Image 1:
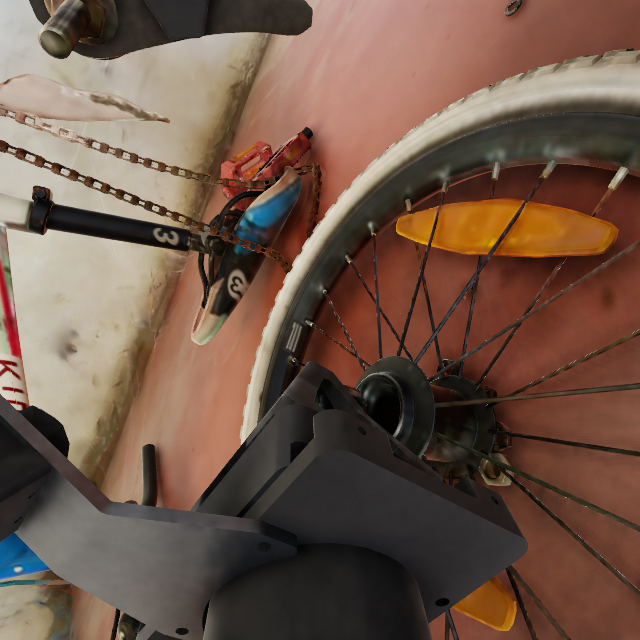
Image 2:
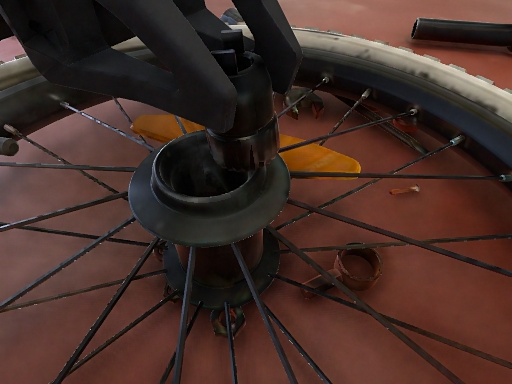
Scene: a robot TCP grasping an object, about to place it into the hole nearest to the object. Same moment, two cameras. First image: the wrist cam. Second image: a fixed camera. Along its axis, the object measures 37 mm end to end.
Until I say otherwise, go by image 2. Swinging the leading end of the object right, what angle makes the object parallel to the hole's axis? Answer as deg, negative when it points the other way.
-6.2
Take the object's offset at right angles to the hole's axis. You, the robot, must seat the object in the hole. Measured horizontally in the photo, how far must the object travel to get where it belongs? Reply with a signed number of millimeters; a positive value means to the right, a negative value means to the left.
-13.5 mm
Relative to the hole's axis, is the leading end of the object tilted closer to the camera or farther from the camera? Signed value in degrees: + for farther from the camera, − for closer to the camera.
-1.3
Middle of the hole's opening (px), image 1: (373, 410)
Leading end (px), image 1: (351, 410)
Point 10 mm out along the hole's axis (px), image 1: (358, 407)
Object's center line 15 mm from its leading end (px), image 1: (330, 406)
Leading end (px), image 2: (246, 151)
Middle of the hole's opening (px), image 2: (207, 159)
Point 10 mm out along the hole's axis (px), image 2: (204, 136)
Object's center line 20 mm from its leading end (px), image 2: (237, 99)
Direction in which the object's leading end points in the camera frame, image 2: [0.11, 0.68, 0.72]
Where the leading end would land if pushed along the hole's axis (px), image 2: (246, 158)
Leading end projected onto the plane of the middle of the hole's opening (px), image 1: (355, 410)
